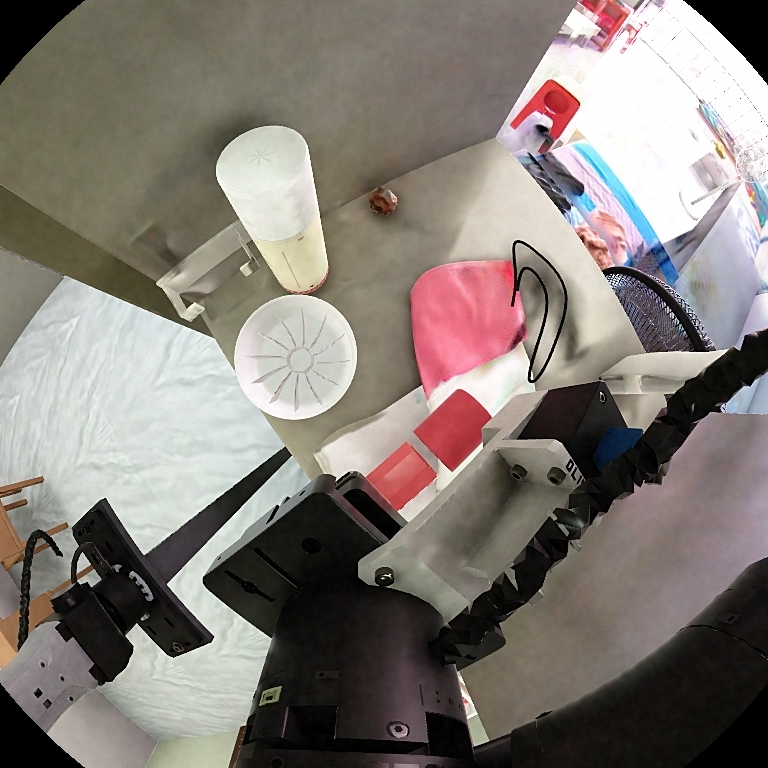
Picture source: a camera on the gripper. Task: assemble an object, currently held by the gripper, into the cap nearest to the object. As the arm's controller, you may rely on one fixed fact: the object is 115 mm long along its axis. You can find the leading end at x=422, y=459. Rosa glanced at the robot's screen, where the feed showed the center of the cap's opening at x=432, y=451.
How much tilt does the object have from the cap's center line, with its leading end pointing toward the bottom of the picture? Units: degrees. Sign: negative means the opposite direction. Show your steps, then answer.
Leading end at x=422, y=459
20 mm back along its center line: x=396, y=482
If it were straight, that would be at x=397, y=483
The difference has a component of 1.1 px toward the top of the picture
At about 1.75 px/mm, that's 1.1 / 1.75 = 0.6 mm
Its tail end leans asin(0.6 / 20) = 2° that way, so its leading end points toward the bottom of the picture
Answer: 2

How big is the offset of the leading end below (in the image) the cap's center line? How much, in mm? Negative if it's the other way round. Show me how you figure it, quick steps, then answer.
Leading end at x=422, y=459, cap at x=432, y=451
Gap along the axis ≈ 6.7 mm
Pushed straight in, it lands at x=431, y=451
Its miss has a component of 1.1 px toward the top of the picture
Scale that way ≈ 1.73 px/mm
Offset = 1.1 / 1.73 = 0.6 mm
Answer: -0.6

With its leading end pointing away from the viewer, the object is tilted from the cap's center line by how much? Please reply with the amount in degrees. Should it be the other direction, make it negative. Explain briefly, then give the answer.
If it were straight, the object would be seen about 91° from end-on
It's seen about 92° from end-on
Its tail end leans 92 - 91 = 1° away from the viewer, so its leading end points toward the viewer
Answer: -1

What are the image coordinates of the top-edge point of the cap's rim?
x=413, y=432

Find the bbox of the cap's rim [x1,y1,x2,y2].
[413, 432, 451, 471]

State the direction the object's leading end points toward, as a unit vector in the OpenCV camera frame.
[0.74, -0.67, 0.02]
